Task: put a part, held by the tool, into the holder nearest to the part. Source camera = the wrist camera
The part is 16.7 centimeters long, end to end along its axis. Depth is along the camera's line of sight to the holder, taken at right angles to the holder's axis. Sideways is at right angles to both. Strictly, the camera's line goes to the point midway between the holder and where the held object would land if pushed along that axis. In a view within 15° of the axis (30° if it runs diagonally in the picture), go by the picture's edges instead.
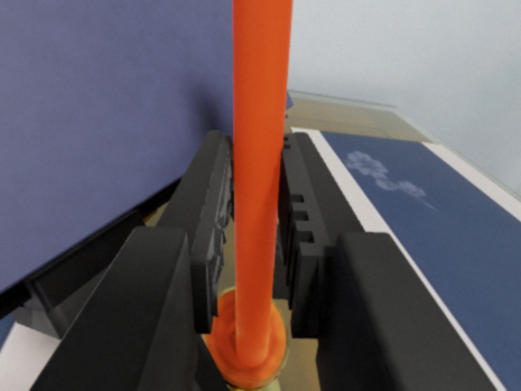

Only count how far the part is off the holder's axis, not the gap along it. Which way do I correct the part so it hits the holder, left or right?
left
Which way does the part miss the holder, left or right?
right
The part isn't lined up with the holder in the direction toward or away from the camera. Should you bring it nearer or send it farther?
Farther
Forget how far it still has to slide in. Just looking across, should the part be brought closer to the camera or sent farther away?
farther away
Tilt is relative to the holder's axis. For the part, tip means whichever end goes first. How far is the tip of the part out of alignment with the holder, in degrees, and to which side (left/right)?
11 degrees, right
